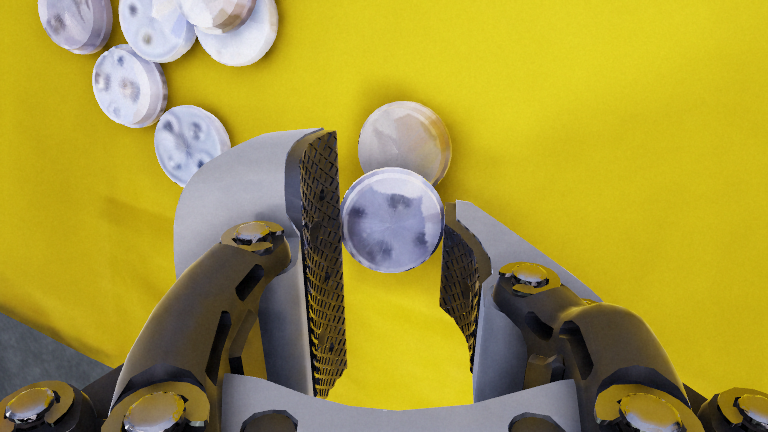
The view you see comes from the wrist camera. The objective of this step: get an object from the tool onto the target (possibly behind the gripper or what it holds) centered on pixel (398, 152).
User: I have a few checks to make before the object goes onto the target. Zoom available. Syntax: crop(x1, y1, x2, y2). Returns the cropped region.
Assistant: crop(280, 60, 640, 420)
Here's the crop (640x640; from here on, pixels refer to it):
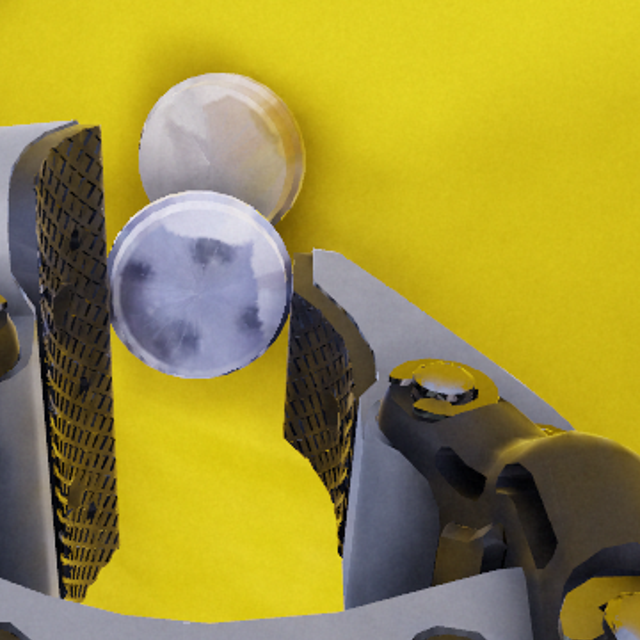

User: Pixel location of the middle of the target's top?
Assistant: (210, 164)

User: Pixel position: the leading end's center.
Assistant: (197, 283)

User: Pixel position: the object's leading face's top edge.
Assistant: (198, 189)

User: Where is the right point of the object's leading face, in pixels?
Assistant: (291, 284)

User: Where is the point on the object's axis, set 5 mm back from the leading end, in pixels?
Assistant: (199, 291)

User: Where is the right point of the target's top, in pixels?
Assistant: (286, 169)

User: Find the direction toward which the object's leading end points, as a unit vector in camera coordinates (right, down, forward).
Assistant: [-0.02, -0.23, 0.97]

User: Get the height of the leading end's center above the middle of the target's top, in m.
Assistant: 0.013

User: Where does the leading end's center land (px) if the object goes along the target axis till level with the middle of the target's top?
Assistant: (227, 260)

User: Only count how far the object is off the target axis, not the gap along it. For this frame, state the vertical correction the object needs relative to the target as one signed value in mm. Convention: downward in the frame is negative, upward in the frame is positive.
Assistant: +14 mm

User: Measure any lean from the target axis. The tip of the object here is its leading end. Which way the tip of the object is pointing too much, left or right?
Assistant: It points too much to the left.

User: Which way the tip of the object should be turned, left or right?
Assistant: It should be turned to the right.
